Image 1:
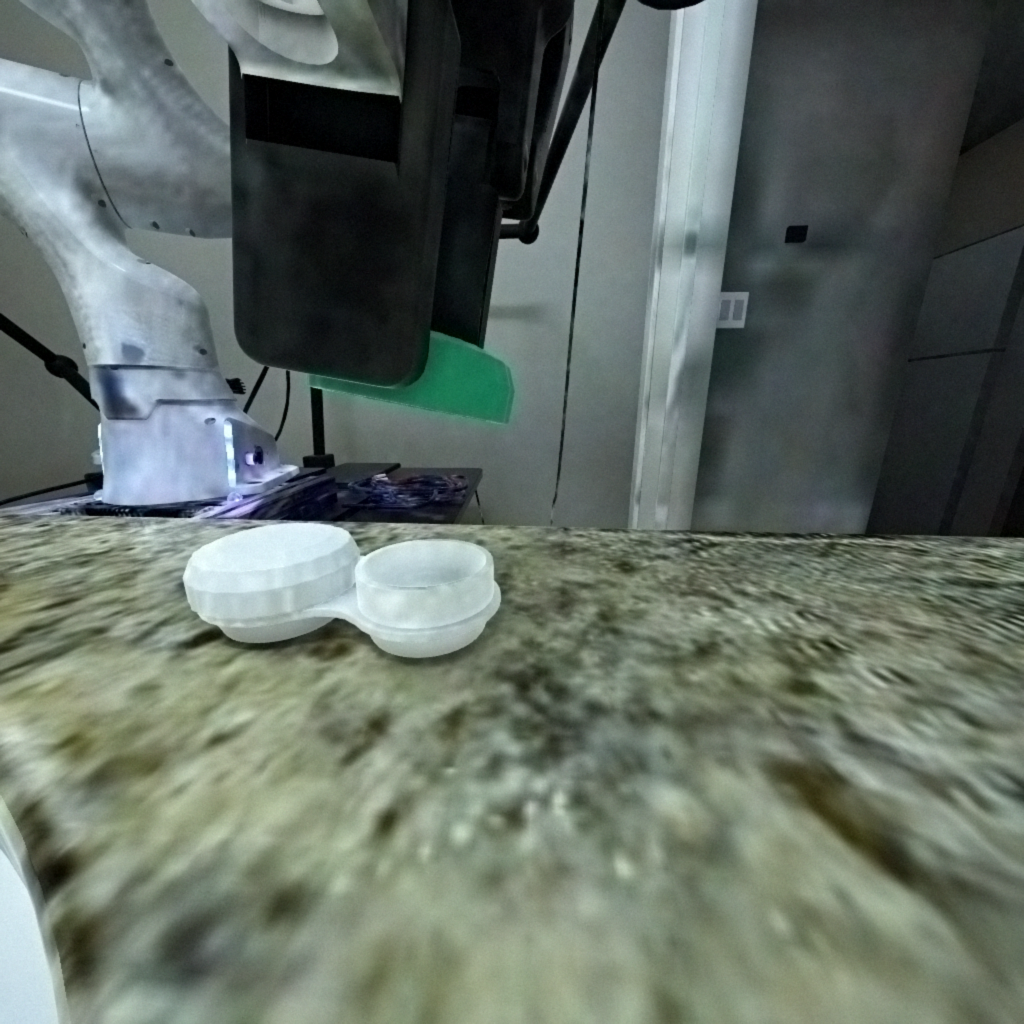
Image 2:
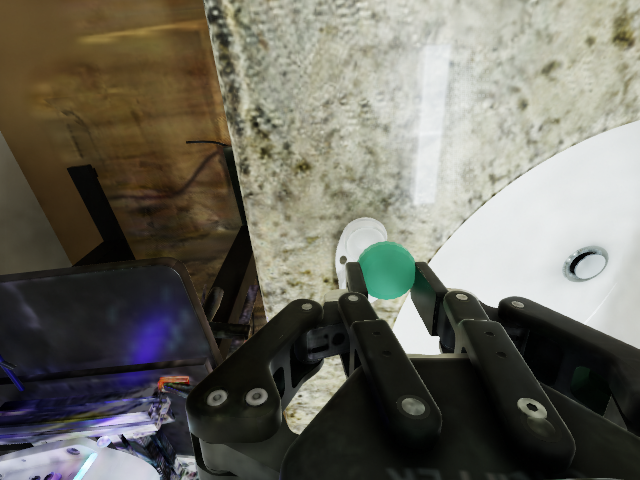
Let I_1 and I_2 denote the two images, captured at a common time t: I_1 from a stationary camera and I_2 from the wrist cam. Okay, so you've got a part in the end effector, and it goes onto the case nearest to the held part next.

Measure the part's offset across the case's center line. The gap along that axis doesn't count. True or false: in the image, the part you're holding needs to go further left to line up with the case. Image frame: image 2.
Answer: True
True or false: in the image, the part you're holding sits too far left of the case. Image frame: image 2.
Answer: False
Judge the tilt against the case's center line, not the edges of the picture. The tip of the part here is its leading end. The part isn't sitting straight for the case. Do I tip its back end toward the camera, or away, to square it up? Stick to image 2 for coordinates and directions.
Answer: Away
